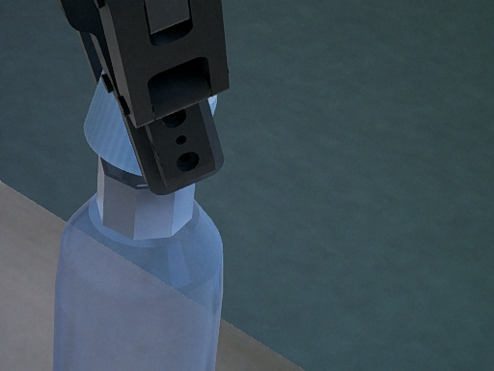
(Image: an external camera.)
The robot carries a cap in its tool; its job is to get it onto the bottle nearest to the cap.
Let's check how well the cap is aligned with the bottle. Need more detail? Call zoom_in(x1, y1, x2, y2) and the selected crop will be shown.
zoom_in(10, 40, 240, 270)
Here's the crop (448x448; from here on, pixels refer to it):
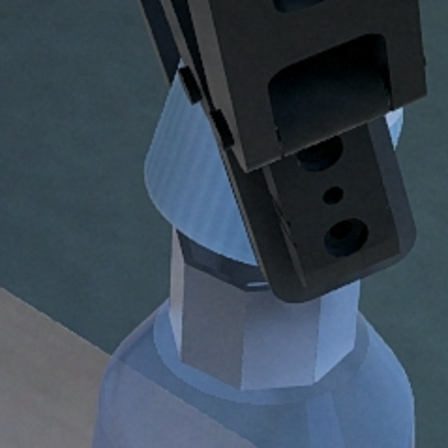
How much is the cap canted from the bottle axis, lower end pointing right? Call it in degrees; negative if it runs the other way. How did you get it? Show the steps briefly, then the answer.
Lower end at [255, 202]
10 mm back along its center line: [273, 146]
If it were straight, that would be at [258, 146]
The difference has a component of 15.4 px right
At about 6.97 px/mm, that's 15.4 / 6.97 = 2.2 mm
Its top leans asin(2.2 / 10) = 13° that way, so its lower end points left
=> -13
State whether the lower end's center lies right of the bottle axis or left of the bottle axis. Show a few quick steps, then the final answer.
Lower end at [255, 202], bottle at [268, 234]
Gap along the axis ≈ 6.5 mm
Pushed straight on, it lands at [252, 238]
Its miss has a component of 14.8 px left
Scale that way ≈ 6.79 px/mm
Offset = 14.8 / 6.79 = 2.2 mm
=> Left
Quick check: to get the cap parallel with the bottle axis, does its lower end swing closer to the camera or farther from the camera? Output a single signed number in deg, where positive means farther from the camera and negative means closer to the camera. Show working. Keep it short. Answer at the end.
If it were straight, the cap would be seen about 54° from end-on
It's seen about 59° from end-on
Its top leans 59 - 54 = 5° farther from the camera, so its lower end points closer to the camera
=> 5
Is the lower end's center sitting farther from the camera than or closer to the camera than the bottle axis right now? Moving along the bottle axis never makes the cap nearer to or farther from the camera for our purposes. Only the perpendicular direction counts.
Closer
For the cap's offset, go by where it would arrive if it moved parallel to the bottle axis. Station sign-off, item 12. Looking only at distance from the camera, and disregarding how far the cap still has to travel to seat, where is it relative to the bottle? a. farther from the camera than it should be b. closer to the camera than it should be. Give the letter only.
b
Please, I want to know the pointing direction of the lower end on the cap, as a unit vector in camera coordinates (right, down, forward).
[-0.31, 0.80, 0.52]
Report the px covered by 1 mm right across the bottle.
6.8
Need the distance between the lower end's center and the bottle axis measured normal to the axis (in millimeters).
2.5 mm
